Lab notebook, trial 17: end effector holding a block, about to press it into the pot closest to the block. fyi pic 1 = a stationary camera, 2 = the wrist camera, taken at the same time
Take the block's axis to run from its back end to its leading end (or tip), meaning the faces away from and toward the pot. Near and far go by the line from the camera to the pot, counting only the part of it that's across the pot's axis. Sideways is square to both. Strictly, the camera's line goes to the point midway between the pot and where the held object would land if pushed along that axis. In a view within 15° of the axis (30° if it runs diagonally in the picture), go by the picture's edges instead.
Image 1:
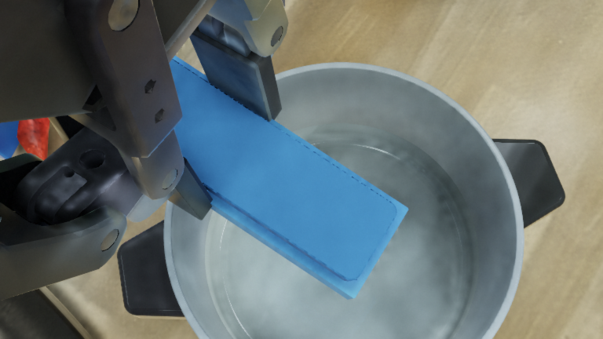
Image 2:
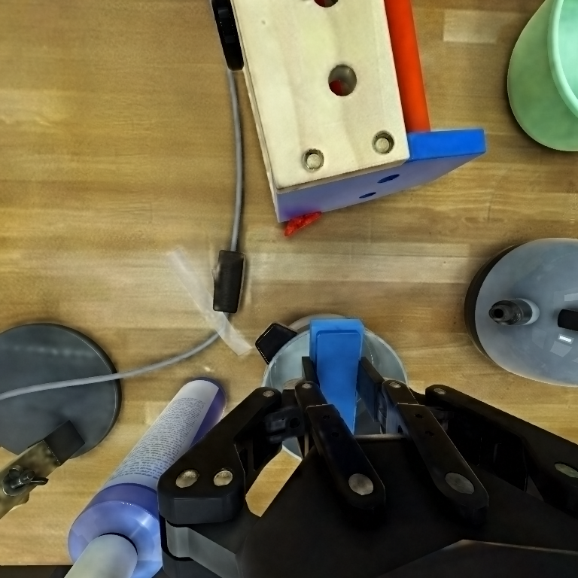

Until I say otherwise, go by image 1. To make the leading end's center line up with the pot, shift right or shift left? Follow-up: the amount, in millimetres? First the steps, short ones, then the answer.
Leading end at (245, 170), pot at (340, 219)
Gap along the axis ≈ 28.7 mm
Pushed straight in, it lands at (256, 198)
Its miss has a component of 77.5 px left
Scale that way ≈ 2.86 px/mm
Offset = 77.5 / 2.86 = 27.1 mm
Final answer: right, 27.1 mm
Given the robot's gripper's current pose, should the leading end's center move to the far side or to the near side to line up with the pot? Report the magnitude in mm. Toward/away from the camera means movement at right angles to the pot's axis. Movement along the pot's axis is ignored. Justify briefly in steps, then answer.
Image 1: leading end at (245, 170), pot at (340, 219)
Image 2: leading end at (331, 382), pot at (335, 398)
Let g be the gap along the axis, d the offset away from image 1's camera, and s the offset to the right in image 1
s ≈ -27.1 mm
In image 1 it looks 14.3 mm out along the axis: 0.27 g + 0.94 d + 0.23 s = 14.3
In image 2 it looks -10.4 mm out along the axis: 0.53 g - 0.34 d + 0.77 s = -10.4
Solving: g = 28.5 mm, d = 13.7 mm
Final answer: near side, 13.7 mm
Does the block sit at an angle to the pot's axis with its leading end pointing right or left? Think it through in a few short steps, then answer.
Leading end at (245, 170)
10 mm back along its center line: (246, 162)
If it were straight, that would be at (240, 158)
The difference has a component of 4.8 px right
At about 3.41 px/mm, that's 4.8 / 3.41 = 1.4 mm
Its back end leans asin(1.4 / 10) = 8° that way, so its leading end points left
Final answer: left
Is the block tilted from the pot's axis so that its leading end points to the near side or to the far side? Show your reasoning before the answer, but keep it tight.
If it were straight, the block would be seen about 22° from end-on
It's seen about 14° from end-on
Its back end leans 22 - 14 = 8° to the near side, so its leading end points to the far side
Final answer: far side
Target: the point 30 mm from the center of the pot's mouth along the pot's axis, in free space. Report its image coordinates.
(340, 192)
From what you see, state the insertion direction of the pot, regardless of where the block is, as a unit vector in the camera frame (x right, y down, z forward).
[0.05, 0.35, 0.94]
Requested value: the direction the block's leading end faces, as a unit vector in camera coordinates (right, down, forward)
[-0.11, 0.24, 0.96]
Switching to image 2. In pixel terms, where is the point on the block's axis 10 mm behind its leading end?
(334, 392)
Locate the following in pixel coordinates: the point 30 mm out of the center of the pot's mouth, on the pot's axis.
(344, 421)
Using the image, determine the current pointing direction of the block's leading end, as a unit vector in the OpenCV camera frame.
[-0.02, -0.30, 0.95]
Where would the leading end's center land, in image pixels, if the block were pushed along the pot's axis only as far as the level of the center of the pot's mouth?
(324, 364)
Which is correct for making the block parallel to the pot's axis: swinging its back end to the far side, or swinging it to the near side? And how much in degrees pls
near side, 11°
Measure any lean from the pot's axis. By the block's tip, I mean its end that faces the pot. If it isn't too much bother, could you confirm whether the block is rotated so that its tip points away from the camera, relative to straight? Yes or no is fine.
No
